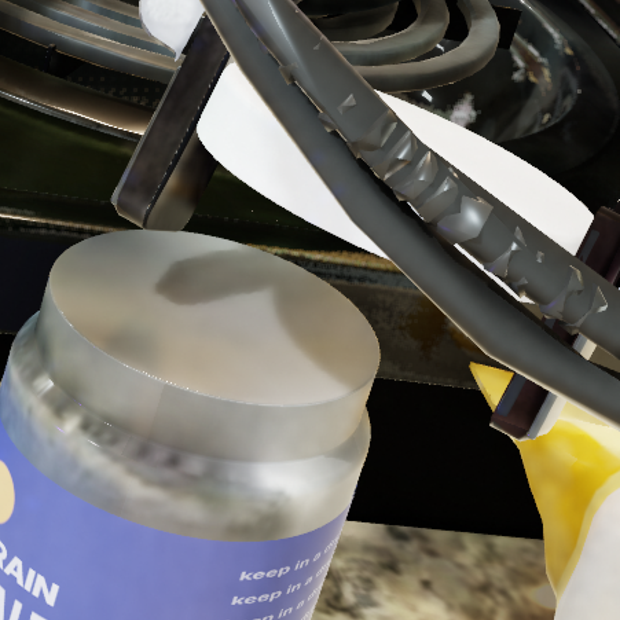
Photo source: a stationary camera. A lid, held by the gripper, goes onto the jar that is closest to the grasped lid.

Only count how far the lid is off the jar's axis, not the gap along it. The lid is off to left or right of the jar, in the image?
Right
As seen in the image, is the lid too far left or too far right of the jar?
Too far right
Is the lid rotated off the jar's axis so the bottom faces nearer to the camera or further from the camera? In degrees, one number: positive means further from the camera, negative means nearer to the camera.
-10
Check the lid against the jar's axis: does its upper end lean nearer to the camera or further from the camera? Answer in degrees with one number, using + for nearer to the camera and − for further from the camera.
-10
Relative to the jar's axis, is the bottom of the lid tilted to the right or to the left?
left
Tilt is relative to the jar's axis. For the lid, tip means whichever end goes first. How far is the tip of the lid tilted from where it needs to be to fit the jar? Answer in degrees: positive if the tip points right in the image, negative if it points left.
-7°
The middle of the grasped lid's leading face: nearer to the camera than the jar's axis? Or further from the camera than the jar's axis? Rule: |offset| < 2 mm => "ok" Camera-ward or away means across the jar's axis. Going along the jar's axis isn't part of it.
nearer
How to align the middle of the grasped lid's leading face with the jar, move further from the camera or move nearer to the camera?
further
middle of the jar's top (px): (215, 310)
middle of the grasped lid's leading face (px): (384, 207)
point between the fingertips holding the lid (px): (312, 353)
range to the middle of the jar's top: 39.1 cm
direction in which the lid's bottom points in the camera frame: [-0.38, 0.89, 0.26]
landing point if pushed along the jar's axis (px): (332, 371)
